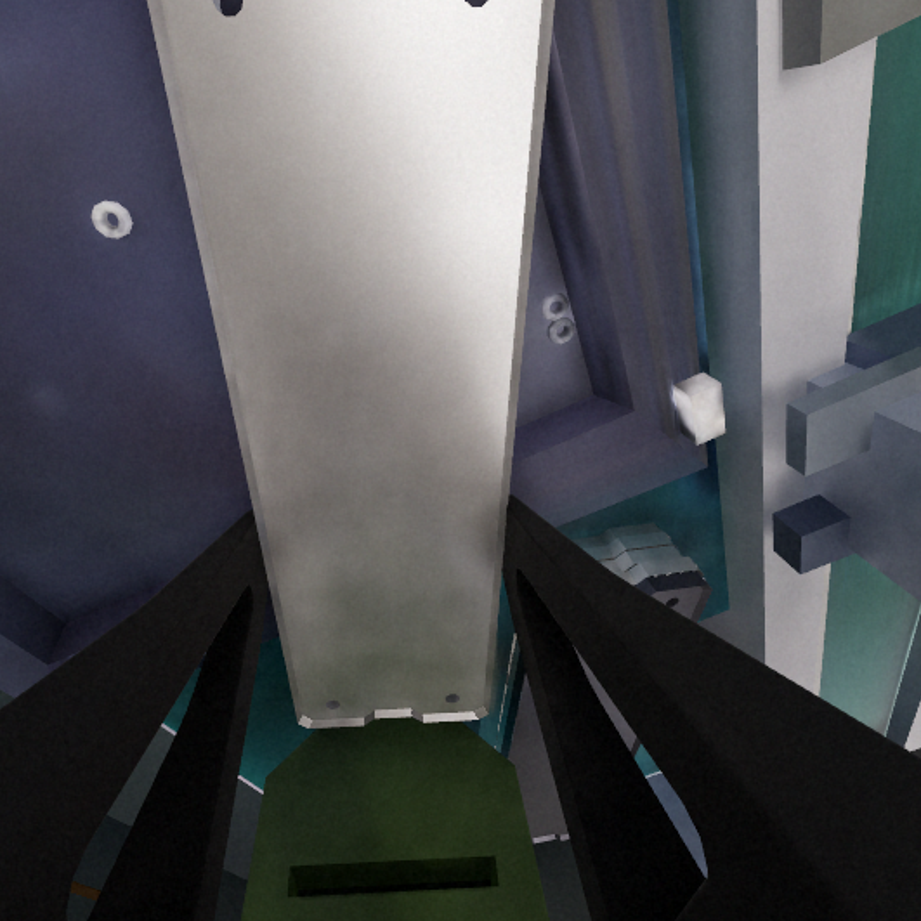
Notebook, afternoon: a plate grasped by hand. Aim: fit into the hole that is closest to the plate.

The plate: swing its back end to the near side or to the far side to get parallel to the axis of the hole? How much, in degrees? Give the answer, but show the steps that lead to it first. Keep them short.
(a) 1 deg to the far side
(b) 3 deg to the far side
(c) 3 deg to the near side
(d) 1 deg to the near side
Leading end at (393, 715)
50 mm back along its center line: (386, 587)
If it were straight, that would be at (388, 596)
The difference has a component of 9.7 px to the far side
At about 3.95 px/mm, that's 9.7 / 3.95 = 2.5 mm
Its back end leans asin(2.5 / 50) = 3° that way, so its leading end points to the near side
Final answer: c
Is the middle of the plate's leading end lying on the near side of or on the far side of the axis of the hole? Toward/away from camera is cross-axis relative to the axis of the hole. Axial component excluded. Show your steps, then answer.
Leading end at (393, 715), hole at (393, 876)
Gap along the axis ≈ 23.6 mm
Pushed straight in, it lands at (395, 757)
Its miss has a component of 116.8 px to the far side
Scale that way ≈ 4.84 px/mm
Offset = 116.8 / 4.84 = 24.1 mm
Final answer: Far side
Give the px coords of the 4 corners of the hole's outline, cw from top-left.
(289, 866), (495, 855), (500, 886), (285, 897)
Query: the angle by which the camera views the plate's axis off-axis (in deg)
28
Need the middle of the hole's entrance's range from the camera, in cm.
17.0 cm
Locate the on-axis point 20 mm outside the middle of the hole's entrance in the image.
(390, 844)
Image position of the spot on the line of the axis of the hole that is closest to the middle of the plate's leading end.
(390, 837)
